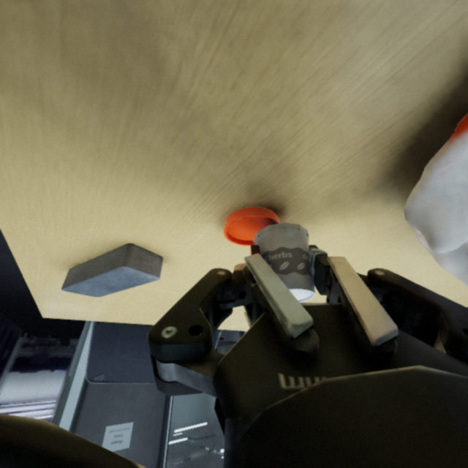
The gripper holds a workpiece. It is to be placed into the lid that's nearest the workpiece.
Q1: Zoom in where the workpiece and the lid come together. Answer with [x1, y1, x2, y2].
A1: [190, 150, 390, 350]
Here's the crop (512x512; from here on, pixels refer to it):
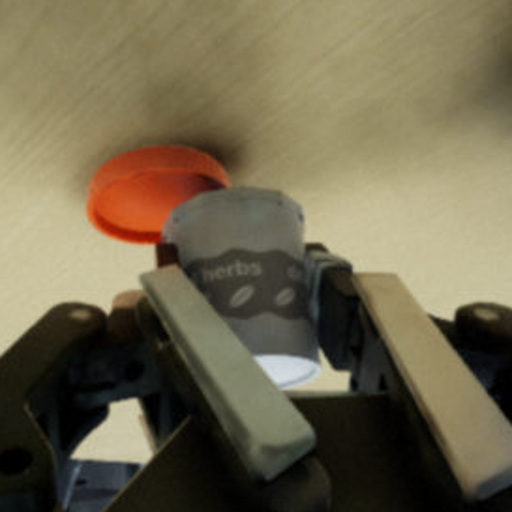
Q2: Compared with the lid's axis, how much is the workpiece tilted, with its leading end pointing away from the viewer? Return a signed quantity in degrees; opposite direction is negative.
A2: 1.6
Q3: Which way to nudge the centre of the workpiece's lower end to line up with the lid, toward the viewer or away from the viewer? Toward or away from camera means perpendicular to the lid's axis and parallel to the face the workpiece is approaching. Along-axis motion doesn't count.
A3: Away
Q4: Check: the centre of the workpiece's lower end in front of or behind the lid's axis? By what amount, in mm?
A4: In front, 5.5 mm
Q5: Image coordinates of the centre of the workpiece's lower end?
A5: (231, 226)
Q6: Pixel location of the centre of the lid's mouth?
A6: (159, 211)
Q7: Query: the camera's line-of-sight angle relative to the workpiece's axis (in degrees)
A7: 59.3°
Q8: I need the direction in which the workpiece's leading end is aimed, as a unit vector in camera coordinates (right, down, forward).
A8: [0.00, -0.84, 0.54]
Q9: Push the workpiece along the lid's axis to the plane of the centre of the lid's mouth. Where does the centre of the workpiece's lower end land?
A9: (226, 195)
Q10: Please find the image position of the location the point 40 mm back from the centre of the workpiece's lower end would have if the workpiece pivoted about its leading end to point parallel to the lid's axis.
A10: (250, 345)
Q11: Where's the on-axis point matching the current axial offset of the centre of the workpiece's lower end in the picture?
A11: (161, 241)
